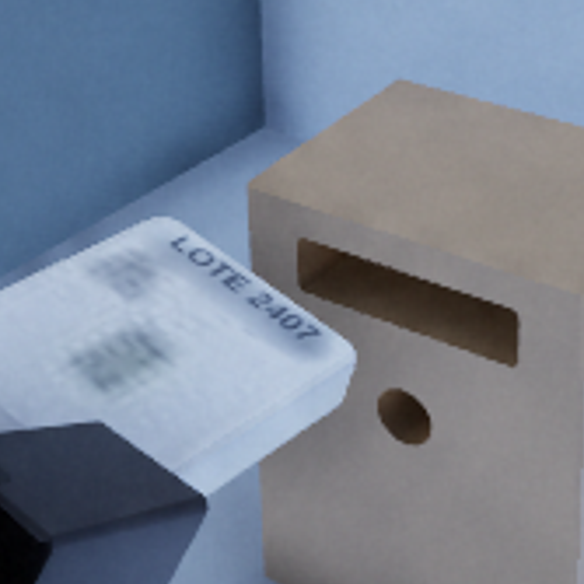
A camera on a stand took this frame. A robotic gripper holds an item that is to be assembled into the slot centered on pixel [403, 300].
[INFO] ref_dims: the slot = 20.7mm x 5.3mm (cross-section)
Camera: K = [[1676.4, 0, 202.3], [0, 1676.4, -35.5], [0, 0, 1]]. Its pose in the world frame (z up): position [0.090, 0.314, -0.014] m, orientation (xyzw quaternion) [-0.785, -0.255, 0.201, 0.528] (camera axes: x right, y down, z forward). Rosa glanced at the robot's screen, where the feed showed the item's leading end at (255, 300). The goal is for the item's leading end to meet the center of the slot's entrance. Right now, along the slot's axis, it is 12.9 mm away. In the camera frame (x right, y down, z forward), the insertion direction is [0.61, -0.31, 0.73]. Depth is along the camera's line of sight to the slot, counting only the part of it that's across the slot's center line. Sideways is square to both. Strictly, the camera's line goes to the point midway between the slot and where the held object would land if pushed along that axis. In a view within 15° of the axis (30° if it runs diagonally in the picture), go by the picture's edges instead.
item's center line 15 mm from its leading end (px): (121, 378)
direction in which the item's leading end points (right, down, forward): [0.64, -0.21, 0.74]
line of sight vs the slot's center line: 44.2°
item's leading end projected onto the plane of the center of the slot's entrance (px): (350, 227)
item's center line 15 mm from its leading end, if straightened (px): (127, 400)
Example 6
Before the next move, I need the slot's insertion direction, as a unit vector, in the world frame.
[0.00, 1.00, 0.00]
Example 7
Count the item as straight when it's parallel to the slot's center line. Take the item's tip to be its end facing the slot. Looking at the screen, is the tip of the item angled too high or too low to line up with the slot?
Too low
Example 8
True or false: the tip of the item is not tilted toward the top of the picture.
True
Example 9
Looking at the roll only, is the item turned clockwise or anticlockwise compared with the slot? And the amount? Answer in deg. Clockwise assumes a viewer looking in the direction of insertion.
15.3° clockwise
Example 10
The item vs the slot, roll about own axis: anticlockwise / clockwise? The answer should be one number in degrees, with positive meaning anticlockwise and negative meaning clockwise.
-15.3
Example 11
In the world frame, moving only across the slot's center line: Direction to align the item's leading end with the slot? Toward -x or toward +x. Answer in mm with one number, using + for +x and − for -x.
5
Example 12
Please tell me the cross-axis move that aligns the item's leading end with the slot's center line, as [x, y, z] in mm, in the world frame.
[5.0, 0.0, -5.1]
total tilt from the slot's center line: 6.3°
